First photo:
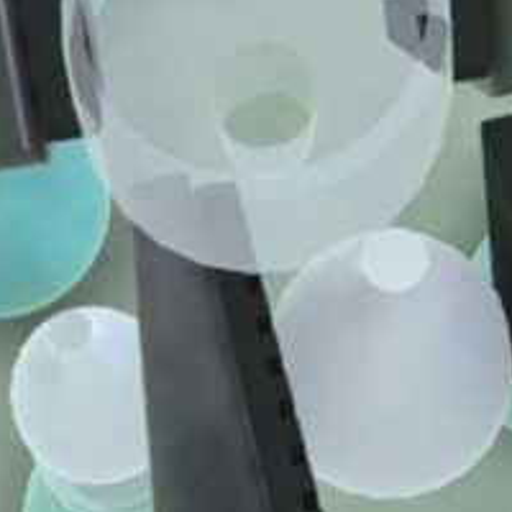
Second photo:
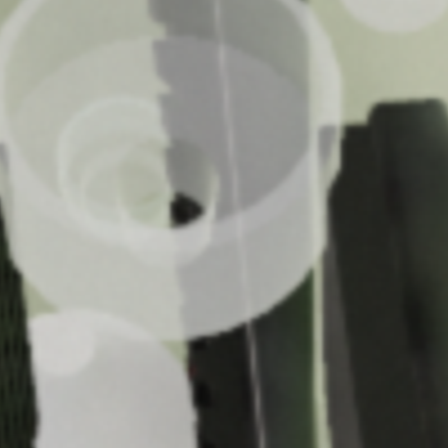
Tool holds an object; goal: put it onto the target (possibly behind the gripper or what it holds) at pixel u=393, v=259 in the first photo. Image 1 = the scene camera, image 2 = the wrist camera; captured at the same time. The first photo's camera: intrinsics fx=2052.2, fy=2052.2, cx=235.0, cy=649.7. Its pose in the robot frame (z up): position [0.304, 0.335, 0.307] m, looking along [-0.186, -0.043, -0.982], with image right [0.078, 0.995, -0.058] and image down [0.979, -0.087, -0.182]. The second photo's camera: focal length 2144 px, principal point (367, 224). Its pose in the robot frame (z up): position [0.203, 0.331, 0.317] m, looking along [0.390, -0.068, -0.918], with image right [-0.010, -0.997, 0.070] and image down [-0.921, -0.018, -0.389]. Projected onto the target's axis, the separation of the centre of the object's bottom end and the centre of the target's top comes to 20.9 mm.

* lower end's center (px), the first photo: (268, 135)
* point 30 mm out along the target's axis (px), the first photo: (403, 48)
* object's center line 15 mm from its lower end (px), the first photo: (256, 25)
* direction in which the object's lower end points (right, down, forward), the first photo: [0.06, 0.12, 0.99]
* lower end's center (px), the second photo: (167, 229)
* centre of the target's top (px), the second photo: (62, 344)
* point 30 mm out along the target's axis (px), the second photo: (30, 164)
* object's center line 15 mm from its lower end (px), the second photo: (164, 106)
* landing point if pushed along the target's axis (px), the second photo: (171, 346)
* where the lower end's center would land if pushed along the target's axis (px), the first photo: (281, 269)
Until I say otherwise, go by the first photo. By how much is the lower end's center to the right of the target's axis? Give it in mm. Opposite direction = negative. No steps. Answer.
-7.5
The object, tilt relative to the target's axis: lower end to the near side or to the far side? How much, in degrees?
far side, 4 degrees
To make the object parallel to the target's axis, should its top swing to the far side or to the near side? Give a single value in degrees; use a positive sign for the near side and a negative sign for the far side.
-4
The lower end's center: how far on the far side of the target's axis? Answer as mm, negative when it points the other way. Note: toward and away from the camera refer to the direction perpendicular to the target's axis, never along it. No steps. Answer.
-0.4
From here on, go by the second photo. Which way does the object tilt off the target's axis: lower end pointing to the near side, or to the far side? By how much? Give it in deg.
near side, 4 degrees
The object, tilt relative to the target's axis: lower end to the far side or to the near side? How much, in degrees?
near side, 4 degrees
